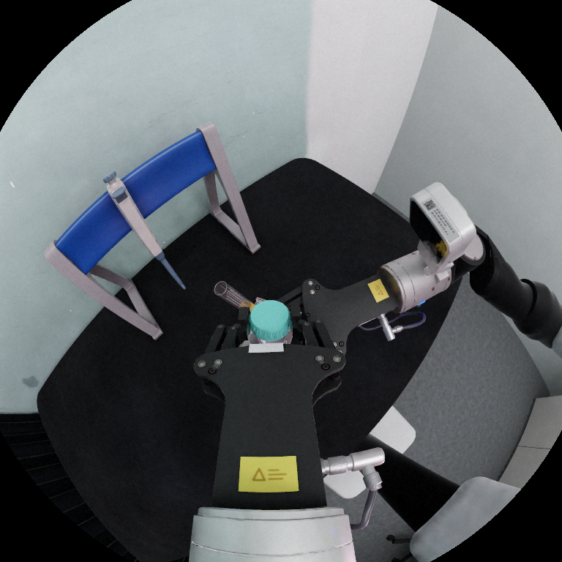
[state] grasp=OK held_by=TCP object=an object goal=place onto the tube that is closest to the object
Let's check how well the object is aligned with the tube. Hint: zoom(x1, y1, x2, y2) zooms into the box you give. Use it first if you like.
zoom(230, 270, 330, 370)
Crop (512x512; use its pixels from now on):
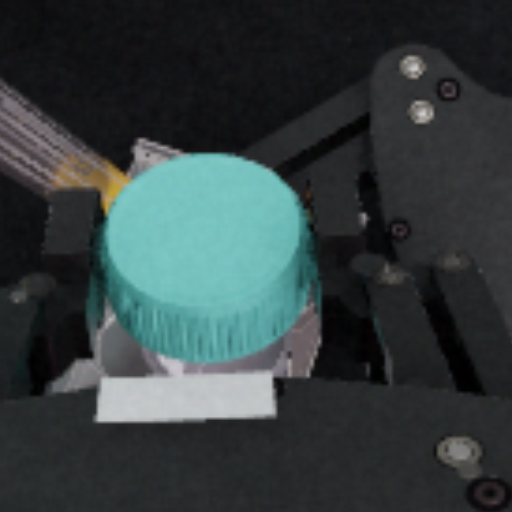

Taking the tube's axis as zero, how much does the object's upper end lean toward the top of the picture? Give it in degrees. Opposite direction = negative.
24

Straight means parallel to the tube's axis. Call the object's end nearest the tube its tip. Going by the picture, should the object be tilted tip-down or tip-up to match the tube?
tip-up

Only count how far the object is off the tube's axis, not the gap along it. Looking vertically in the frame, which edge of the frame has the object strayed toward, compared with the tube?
The top edge

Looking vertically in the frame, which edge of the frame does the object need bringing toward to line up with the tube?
The bottom edge

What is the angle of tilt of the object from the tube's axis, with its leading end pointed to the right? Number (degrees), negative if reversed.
2
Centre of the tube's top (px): (215, 327)
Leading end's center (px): (208, 277)
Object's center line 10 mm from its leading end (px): (204, 240)
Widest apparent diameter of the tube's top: 153 px
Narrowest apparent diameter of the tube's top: 149 px
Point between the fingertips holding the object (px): (206, 201)
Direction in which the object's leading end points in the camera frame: [0.03, 0.73, 0.68]

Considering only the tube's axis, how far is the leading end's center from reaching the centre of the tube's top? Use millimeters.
Unclear from nearly end-on: about 4 to 26 mm. A look from the side would help.
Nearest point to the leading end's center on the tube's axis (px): (210, 308)
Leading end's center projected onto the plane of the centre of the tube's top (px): (213, 299)
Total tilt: 24°
